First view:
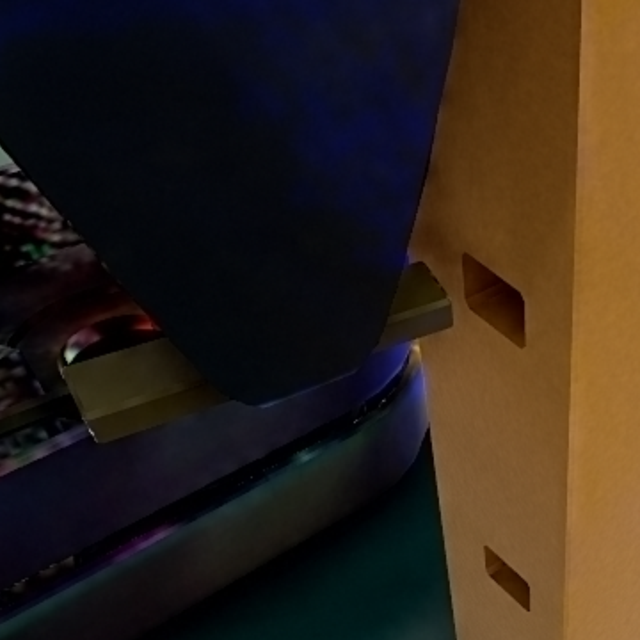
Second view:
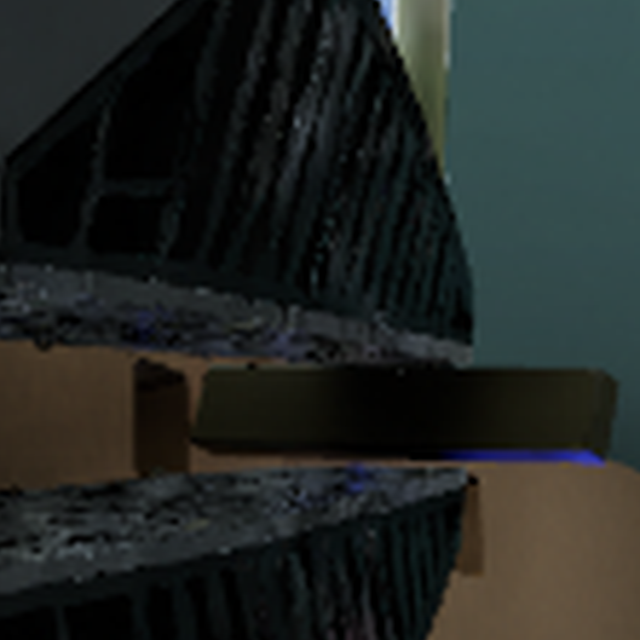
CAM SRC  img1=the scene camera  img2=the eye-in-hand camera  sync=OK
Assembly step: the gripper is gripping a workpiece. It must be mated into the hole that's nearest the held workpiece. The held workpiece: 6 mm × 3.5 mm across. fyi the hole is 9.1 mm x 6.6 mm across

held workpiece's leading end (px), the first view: (439, 293)
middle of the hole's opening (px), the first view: (493, 301)
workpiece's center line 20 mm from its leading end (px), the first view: (211, 364)
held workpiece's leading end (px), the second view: (207, 410)
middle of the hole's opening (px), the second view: (162, 425)
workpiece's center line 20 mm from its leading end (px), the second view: (470, 413)
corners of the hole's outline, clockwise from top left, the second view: (134, 354), (188, 373), (189, 495), (134, 479)
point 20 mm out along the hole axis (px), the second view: (418, 372)
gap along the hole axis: 5.6 mm
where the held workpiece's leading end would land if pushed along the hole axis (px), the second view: (136, 425)
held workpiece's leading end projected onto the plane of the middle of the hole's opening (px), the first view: (488, 270)
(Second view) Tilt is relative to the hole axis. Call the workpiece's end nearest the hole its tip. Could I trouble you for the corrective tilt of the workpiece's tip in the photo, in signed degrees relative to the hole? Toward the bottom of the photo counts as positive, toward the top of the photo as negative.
+11°
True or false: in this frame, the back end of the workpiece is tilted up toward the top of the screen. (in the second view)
False
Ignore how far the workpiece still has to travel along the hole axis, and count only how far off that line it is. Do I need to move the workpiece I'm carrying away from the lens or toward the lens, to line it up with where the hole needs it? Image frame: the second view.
I need to move it away from the lens.
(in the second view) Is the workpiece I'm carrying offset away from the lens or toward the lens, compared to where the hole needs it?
It's offset toward the lens.
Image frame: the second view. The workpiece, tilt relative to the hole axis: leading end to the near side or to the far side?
far side
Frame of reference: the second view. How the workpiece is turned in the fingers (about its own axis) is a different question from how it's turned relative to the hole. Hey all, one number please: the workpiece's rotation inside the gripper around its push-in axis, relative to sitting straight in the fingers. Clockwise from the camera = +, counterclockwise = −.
17°
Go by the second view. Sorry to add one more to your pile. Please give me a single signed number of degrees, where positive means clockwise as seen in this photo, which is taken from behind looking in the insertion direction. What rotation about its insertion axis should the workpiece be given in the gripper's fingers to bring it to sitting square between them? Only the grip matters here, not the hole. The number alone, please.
-17
